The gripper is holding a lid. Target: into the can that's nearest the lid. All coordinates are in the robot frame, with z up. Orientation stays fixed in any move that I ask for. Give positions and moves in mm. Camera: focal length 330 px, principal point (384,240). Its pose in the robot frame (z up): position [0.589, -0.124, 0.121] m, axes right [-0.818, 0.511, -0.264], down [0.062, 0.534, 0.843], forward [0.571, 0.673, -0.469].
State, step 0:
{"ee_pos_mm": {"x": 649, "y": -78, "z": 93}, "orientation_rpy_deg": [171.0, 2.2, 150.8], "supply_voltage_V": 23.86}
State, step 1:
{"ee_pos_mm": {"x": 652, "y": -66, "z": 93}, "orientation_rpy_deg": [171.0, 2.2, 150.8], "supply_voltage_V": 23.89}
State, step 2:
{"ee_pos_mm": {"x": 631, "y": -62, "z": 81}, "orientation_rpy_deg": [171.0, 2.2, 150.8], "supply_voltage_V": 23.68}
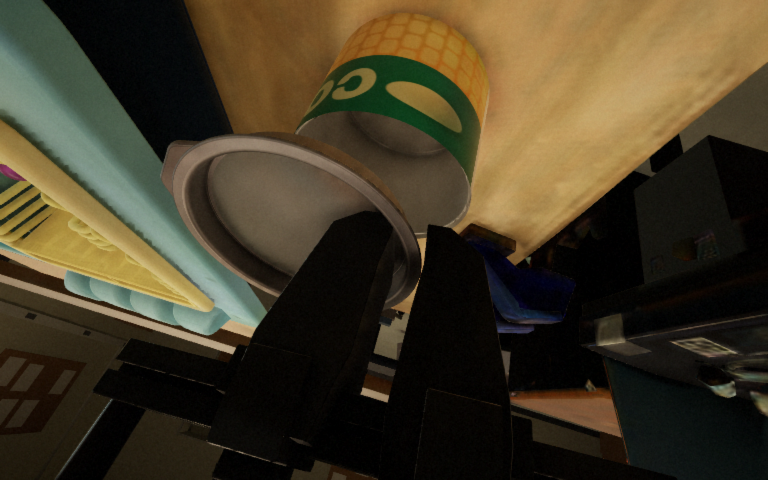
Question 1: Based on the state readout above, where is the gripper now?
{"x": 631, "y": -62, "z": 81}

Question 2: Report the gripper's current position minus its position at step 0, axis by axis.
{"x": -18, "y": 16, "z": -12}

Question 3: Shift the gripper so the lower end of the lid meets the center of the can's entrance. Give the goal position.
{"x": 630, "y": -43, "z": 51}

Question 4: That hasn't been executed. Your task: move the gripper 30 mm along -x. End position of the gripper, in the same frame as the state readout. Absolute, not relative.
{"x": 601, "y": -62, "z": 81}

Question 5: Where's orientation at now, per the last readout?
[171.0, 2.2, 150.8]
